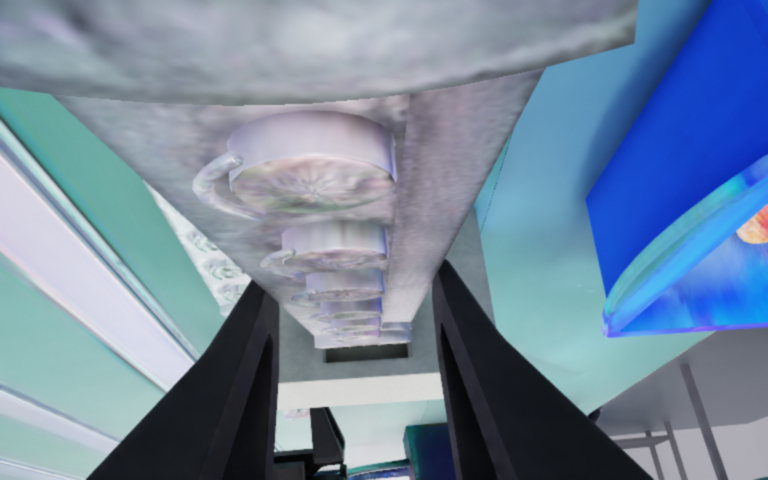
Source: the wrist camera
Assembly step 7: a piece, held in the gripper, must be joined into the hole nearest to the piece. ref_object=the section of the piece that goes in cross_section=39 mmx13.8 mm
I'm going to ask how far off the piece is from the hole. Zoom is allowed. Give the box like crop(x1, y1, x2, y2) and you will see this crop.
crop(110, 20, 570, 480)
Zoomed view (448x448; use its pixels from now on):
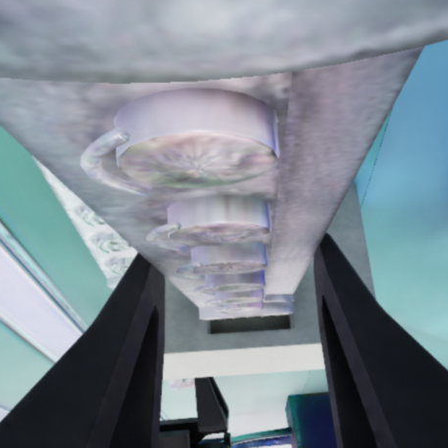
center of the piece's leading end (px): (246, 301)
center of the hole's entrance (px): (250, 315)
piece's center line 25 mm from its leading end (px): (244, 294)
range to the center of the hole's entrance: 26.3 cm
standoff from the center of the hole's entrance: 19 mm
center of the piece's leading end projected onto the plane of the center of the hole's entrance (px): (246, 315)
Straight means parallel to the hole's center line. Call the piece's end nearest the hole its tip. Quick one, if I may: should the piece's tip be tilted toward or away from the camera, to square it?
Toward
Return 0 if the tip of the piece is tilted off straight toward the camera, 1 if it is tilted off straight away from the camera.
1
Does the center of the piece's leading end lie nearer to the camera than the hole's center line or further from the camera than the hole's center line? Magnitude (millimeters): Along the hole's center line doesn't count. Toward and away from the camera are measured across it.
0 mm
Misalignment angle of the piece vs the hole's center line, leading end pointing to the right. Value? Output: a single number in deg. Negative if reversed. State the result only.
+0.9
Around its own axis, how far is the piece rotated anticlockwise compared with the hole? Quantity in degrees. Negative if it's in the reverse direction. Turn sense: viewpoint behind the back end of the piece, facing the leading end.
+0.1
